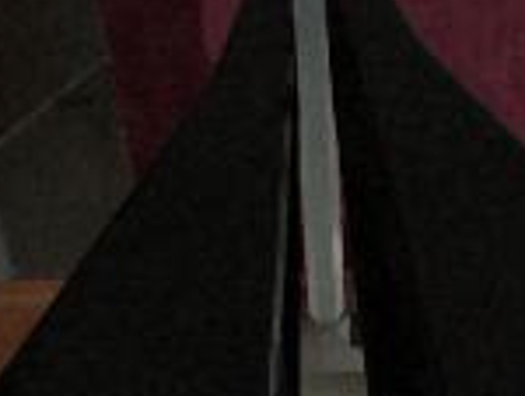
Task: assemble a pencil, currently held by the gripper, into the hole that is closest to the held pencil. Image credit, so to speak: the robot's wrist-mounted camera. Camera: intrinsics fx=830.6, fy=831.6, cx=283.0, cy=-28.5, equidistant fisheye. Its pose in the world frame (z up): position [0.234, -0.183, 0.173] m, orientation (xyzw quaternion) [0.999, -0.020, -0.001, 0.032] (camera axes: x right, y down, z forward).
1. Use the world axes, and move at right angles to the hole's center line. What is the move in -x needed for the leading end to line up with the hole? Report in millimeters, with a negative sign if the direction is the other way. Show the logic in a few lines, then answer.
Move right ≈ 7.0 mm, along [1.00, -0.02, 0.07]
Move away from the camera ≈ -4.2 mm, along [0.07, 0.24, -0.97]
x: 7.0 × 1.0 + -4.2 × 0.07 = 6.7 mm
=> -6.7
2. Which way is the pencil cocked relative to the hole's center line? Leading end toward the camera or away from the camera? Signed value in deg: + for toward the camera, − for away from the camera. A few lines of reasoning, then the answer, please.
If it were straight, the pencil would be seen about 49° from end-on
It's seen about 48° from end-on
Its back end leans 49 - 48 = 1° toward the camera, so its leading end points away from the camera
=> -1
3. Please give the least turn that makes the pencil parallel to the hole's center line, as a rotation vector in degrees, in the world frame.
[-1, 0, -1]
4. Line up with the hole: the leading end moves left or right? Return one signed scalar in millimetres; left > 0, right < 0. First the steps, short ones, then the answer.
Leading end at (326, 311), hole at (366, 329)
Gap along the axis ≈ 0.6 mm
Pushed straight in, it lands at (326, 314)
Its miss has a component of 39.5 px left
Scale that way ≈ 5.67 px/mm
Offset = 39.5 / 5.67 = 7.0 mm
=> -7.0
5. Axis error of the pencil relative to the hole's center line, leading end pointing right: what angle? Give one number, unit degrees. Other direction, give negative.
1
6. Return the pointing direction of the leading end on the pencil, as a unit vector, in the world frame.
[0.03, -0.97, -0.25]
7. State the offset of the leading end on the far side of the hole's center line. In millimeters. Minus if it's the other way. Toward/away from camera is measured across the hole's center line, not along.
4.2
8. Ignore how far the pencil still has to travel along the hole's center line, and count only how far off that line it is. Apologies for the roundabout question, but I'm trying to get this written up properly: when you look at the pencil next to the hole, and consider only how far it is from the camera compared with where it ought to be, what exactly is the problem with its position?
It's too far from the camera
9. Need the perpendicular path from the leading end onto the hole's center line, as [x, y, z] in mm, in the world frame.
[6.6, -1.1, 4.6]
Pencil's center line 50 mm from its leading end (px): (312, 58)
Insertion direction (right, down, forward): [0.04, 0.95, 0.30]
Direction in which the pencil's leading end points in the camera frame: [0.07, 0.95, 0.31]
